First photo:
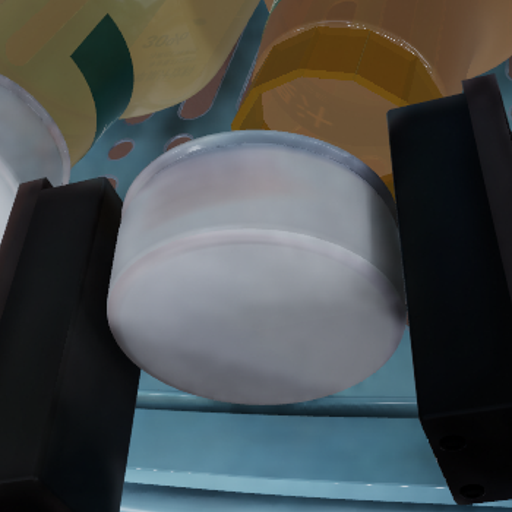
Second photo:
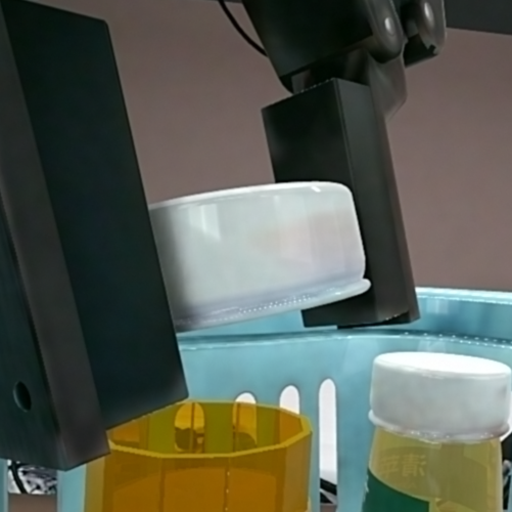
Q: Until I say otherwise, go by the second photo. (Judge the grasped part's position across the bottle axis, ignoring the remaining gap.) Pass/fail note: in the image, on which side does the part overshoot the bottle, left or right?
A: Right

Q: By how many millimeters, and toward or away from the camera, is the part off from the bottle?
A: 2.0 mm away from the camera.

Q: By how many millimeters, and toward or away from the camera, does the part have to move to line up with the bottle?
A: 2.0 mm toward the camera.

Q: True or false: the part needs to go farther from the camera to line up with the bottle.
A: False

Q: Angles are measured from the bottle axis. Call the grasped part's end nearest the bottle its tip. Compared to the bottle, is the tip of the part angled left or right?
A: Right.
